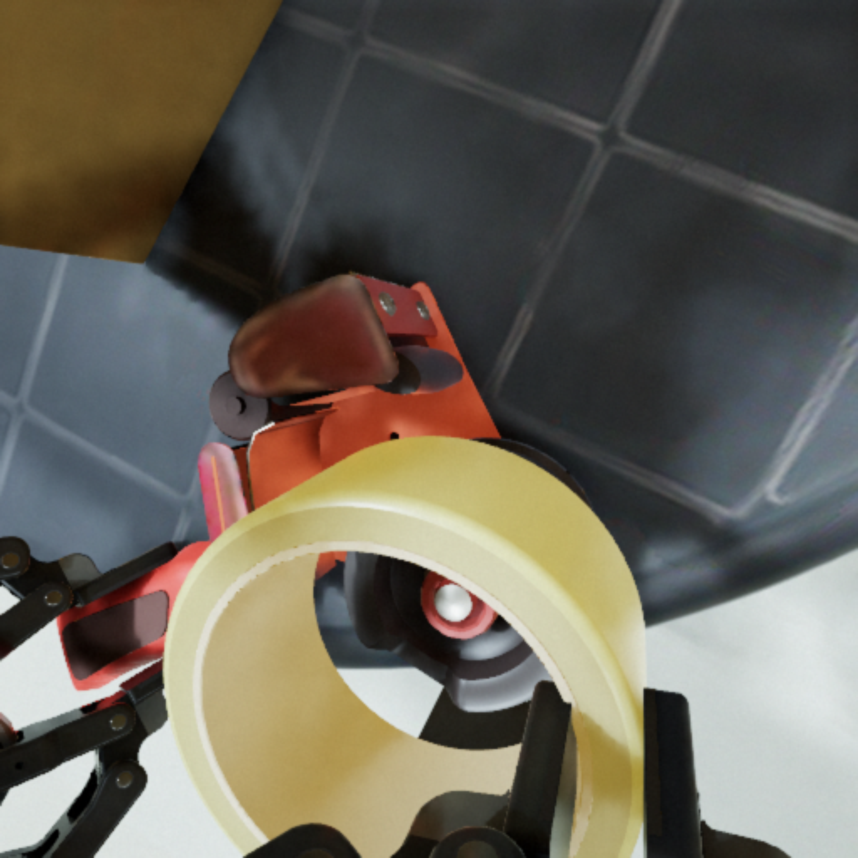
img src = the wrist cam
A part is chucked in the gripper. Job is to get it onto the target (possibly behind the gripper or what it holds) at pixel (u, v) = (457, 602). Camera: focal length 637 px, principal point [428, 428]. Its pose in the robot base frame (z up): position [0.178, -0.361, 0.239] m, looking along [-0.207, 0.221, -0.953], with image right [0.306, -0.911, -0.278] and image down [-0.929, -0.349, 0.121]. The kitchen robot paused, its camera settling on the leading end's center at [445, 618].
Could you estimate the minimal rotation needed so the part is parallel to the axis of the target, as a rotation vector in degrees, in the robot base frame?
[0, 5, 0]
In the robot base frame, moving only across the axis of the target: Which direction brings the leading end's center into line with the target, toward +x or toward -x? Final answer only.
-x
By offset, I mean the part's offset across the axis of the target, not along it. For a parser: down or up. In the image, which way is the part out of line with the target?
up
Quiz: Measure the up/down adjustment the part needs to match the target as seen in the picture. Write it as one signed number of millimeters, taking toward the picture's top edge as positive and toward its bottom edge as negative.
-3 mm
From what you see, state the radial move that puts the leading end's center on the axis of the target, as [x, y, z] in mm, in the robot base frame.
[-3.5, 0.2, 0.0]
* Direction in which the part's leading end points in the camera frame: [0.30, -0.20, 0.93]
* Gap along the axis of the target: 19 mm
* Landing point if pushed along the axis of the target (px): [462, 592]
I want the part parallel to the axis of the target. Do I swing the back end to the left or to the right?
Right
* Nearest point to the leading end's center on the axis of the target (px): [441, 630]
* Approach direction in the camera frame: [0.28, -0.12, 0.95]
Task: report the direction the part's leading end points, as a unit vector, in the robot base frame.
[0.09, 0.00, -1.00]
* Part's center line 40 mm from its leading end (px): [390, 713]
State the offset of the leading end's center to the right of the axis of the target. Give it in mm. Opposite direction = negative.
1
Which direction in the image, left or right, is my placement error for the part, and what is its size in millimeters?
Right, 1 mm
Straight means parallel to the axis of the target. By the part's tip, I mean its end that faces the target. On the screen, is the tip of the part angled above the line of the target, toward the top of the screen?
Yes
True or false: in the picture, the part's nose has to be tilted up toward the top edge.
False
